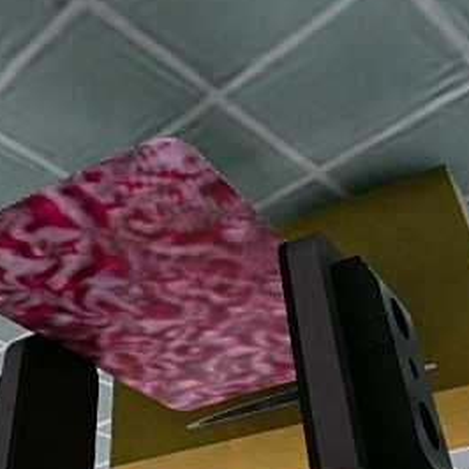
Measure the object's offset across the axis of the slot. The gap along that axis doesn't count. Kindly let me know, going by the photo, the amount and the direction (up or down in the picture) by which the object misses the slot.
Down, 0.7 mm

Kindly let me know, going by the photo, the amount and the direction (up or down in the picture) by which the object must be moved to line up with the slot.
Up, 0.7 mm
